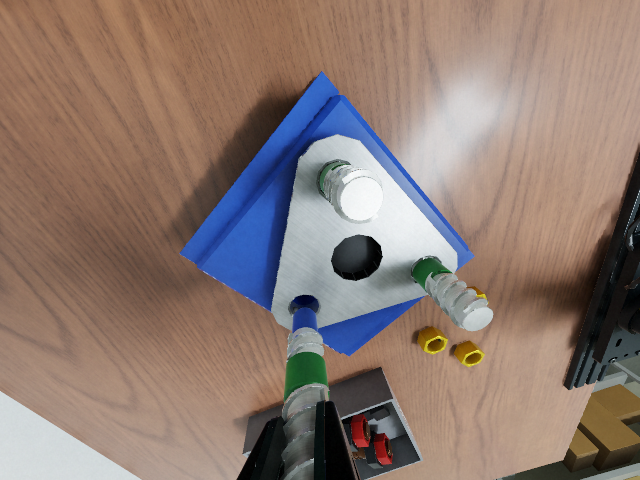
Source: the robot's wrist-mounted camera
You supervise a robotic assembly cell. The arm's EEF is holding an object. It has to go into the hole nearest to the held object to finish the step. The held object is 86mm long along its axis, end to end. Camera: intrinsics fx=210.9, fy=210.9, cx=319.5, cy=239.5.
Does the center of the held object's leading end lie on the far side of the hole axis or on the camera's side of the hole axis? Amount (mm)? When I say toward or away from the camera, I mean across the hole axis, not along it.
Camera's side, 1.0 mm
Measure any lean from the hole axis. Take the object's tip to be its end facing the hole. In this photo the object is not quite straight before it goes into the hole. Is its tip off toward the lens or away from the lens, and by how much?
Away from the lens, 4.2°
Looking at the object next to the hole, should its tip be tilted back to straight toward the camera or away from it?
Its tip should be tilted back toward the camera.
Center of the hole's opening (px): (304, 307)
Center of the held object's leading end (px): (304, 315)
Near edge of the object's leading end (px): (304, 306)
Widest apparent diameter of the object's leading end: 21 px
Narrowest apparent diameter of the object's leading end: 17 px
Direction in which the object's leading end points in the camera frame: [-0.08, -0.33, 0.94]
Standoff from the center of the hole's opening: 8.3 mm
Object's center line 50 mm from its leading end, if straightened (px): (308, 393)
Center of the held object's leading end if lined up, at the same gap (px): (305, 316)
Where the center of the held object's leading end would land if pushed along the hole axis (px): (304, 306)
